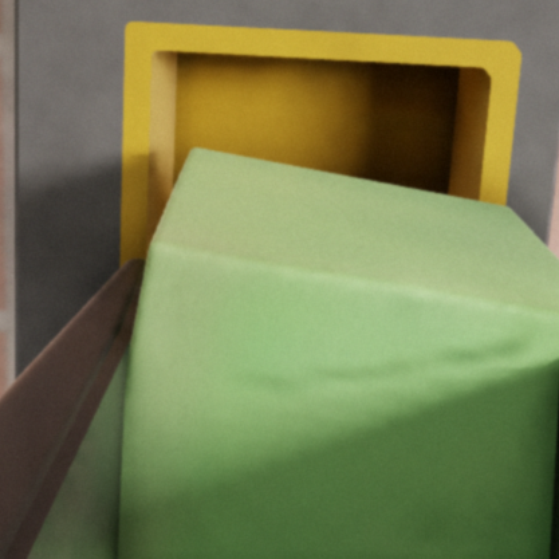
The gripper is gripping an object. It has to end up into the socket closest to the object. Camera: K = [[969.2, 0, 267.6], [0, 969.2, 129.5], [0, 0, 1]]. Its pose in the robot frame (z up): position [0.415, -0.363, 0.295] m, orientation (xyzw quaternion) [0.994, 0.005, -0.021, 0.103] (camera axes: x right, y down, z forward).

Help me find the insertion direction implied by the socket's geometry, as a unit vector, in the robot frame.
[0.00, 0.00, -1.00]
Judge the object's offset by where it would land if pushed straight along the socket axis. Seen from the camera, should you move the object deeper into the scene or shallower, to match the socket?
Shallower
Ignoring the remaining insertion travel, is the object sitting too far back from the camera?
Yes.
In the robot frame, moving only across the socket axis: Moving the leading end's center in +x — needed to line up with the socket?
No
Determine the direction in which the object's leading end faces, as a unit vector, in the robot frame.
[-0.06, 0.00, -1.00]
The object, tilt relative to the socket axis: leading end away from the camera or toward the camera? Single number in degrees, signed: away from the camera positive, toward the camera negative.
0
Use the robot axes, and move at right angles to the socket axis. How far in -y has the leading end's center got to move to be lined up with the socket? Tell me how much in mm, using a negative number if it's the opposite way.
-11
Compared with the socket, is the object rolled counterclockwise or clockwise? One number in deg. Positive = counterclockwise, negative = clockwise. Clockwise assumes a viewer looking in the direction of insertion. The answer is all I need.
-8
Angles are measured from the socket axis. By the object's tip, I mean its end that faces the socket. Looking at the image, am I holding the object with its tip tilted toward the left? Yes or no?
Yes
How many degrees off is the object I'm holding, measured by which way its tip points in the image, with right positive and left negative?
-3°
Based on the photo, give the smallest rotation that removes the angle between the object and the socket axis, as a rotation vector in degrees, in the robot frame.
[0, -3, 0]
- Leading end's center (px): (318, 328)
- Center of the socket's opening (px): (310, 224)
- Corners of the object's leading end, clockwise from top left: (191, 143), (511, 205), (435, 498), (133, 445)
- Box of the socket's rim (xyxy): [142, 48, 492, 390]
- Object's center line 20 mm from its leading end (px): (332, 421)
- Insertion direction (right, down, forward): [0.04, -0.20, 0.98]
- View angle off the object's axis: 24°
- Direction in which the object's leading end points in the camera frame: [-0.01, -0.20, 0.98]
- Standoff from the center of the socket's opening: 2 mm
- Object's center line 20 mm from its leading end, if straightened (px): (319, 421)
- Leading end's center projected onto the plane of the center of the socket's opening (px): (318, 320)
